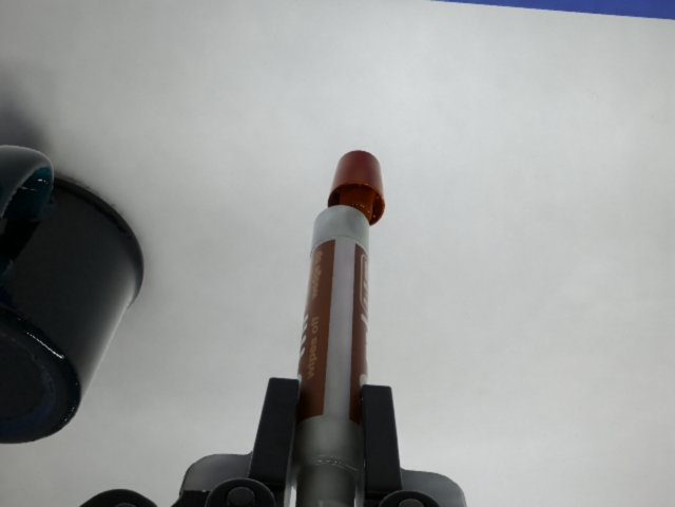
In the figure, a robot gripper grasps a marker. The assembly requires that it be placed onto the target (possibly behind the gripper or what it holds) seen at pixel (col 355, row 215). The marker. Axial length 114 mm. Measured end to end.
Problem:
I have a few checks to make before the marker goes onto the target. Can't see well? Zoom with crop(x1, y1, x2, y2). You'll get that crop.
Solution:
crop(260, 180, 400, 320)
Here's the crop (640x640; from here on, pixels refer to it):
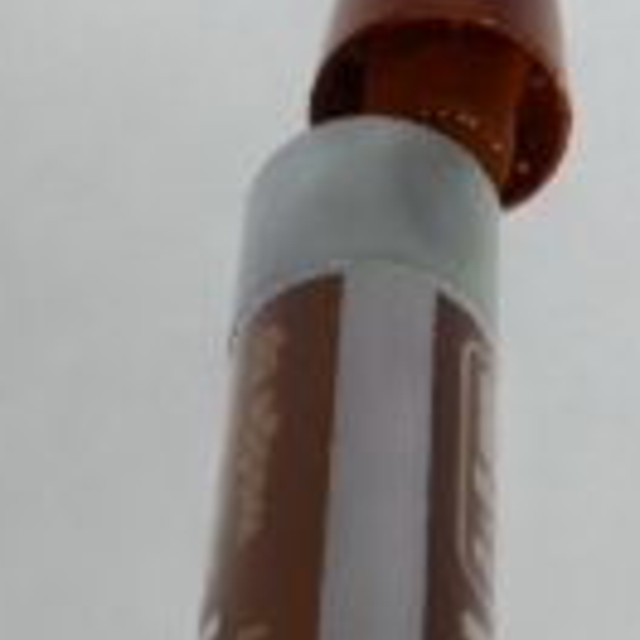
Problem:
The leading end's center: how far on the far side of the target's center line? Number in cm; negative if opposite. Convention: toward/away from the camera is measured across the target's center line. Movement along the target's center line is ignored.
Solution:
+0.3
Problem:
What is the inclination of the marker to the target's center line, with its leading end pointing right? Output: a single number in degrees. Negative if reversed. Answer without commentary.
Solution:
-1
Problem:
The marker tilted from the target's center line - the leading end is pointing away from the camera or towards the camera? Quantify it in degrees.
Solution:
0 degrees
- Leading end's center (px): [372, 221]
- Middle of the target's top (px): [436, 164]
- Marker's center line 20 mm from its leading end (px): [361, 405]
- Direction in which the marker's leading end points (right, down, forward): [0.04, -0.61, 0.79]
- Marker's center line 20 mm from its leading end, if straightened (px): [358, 403]
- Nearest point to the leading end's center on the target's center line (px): [435, 185]
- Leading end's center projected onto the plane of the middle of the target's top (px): [374, 200]
